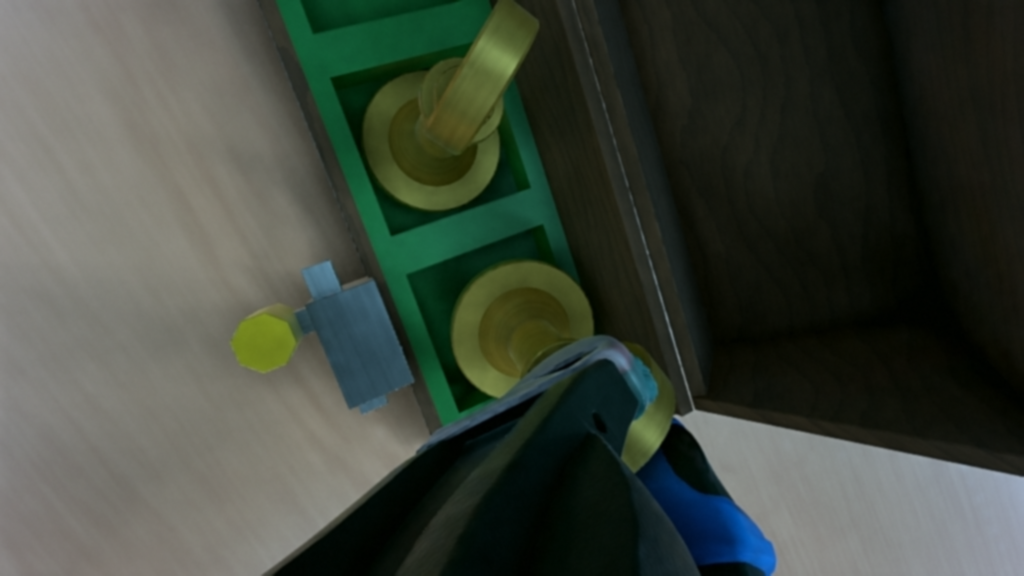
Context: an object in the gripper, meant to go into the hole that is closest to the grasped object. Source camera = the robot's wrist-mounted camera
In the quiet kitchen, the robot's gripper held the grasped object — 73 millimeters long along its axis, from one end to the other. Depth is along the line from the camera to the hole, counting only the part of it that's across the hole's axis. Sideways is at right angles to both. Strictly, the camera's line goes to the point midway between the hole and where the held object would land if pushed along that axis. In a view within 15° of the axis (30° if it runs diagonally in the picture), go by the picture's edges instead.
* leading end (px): (520, 327)
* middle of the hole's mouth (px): (501, 317)
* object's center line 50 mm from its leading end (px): (574, 394)
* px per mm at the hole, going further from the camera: 3.2
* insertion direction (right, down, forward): [-0.31, -0.06, 0.95]
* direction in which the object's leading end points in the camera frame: [-0.18, -0.17, 0.97]
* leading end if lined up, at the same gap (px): (507, 319)
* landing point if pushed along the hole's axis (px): (514, 325)
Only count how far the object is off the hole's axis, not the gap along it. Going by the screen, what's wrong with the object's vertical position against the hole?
It's low
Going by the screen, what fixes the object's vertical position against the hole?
Bring it higher
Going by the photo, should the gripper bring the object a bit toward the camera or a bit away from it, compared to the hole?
A bit toward the camera, 4.6 mm.
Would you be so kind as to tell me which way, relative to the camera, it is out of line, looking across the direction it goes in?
Away from the camera
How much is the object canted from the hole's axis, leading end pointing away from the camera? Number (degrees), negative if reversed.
4
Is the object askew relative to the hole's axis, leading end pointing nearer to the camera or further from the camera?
further
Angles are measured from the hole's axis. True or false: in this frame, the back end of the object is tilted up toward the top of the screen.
False
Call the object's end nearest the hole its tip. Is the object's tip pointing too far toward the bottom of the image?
No
